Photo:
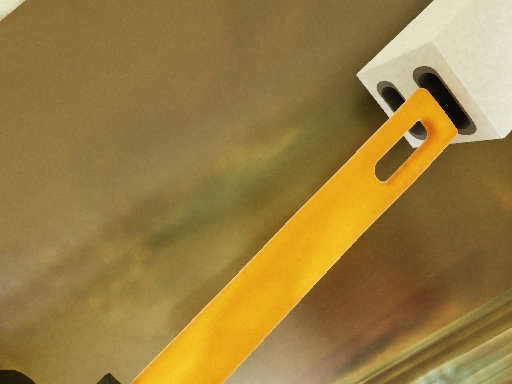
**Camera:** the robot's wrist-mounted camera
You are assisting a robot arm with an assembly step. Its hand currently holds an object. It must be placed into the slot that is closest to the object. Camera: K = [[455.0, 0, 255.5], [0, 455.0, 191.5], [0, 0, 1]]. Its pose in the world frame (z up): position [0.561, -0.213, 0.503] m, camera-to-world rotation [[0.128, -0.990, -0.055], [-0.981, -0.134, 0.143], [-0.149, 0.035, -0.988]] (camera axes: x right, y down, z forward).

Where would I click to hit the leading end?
x=439, y=109
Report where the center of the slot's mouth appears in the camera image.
x=443, y=101
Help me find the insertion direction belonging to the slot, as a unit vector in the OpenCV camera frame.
[0.71, -0.68, 0.17]
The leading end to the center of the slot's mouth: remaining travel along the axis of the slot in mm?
5 mm
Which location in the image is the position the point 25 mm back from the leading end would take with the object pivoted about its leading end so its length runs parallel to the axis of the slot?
x=390, y=159
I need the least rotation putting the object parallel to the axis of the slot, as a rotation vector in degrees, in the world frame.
[-1, -1, -1]
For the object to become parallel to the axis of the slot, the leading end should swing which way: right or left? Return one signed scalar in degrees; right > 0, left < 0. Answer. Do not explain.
1
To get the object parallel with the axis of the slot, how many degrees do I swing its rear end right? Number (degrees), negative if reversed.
-1
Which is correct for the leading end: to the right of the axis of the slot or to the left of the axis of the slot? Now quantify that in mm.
1 mm right
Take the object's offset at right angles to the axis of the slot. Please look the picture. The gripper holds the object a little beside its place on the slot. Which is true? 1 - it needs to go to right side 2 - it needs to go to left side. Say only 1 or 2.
2
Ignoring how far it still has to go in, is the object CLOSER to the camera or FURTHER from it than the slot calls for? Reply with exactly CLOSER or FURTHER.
CLOSER
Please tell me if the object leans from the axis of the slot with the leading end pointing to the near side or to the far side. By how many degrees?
1° to the far side
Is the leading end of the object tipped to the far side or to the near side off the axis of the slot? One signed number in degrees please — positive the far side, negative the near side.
1
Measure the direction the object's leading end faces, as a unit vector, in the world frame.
[0.76, -0.56, -0.32]
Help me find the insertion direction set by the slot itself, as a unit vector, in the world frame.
[0.76, -0.58, -0.30]
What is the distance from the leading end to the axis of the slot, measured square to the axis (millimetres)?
3
